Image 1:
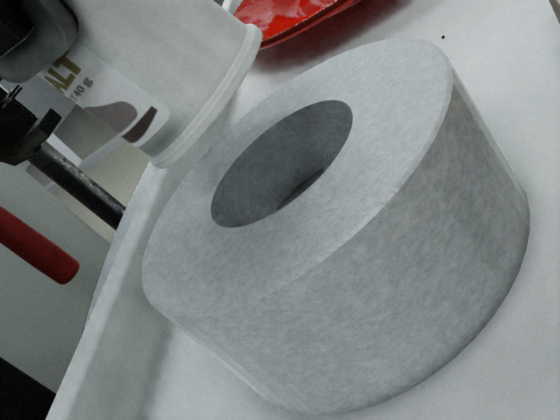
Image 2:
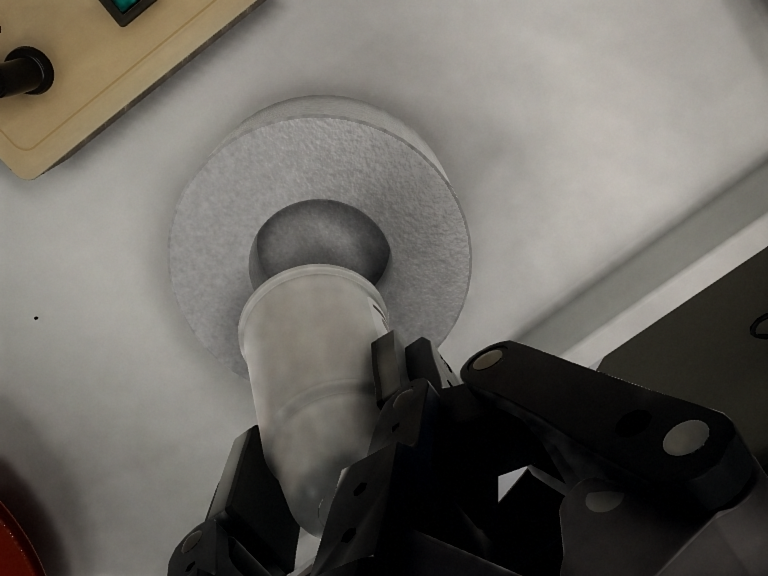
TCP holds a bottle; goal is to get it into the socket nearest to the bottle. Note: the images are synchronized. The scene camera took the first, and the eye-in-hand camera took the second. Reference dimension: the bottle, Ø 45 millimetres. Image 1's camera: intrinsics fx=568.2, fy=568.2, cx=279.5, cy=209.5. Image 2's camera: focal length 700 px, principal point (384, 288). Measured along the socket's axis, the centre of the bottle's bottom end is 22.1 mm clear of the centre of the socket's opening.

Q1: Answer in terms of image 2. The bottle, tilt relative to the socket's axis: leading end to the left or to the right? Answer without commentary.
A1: left

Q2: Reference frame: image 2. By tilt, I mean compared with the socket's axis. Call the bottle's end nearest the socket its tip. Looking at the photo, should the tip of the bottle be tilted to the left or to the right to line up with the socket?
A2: To the right.

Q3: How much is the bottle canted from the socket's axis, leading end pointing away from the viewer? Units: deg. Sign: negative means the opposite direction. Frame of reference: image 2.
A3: -6

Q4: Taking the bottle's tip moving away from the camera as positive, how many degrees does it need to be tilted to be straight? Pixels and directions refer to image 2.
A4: 6°

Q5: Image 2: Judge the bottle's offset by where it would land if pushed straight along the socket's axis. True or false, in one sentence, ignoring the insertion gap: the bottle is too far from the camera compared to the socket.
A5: True, it is too far from the camera.

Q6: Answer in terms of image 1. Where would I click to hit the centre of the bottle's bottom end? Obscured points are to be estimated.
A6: (208, 99)

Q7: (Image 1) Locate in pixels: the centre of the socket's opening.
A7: (277, 160)

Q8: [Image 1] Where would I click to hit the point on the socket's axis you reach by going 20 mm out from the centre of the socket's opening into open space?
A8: (230, 104)

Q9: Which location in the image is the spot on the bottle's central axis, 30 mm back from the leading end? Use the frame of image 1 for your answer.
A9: (109, 24)

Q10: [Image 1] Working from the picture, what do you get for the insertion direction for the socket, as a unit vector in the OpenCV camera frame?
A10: [0.60, 0.66, 0.46]

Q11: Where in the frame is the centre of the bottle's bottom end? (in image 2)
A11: (314, 328)

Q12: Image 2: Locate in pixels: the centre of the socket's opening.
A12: (321, 268)

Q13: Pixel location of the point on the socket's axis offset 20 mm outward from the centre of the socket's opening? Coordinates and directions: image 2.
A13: (318, 293)

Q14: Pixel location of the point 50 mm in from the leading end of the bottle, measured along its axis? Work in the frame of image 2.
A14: (338, 442)

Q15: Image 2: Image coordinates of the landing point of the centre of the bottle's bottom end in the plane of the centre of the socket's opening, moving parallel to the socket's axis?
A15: (317, 299)

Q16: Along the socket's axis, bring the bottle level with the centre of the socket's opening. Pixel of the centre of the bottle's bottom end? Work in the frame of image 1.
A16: (259, 157)

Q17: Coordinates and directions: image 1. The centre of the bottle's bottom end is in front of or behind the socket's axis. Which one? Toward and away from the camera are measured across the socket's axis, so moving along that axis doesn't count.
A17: behind

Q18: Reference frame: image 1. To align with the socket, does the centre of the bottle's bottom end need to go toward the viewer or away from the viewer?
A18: toward
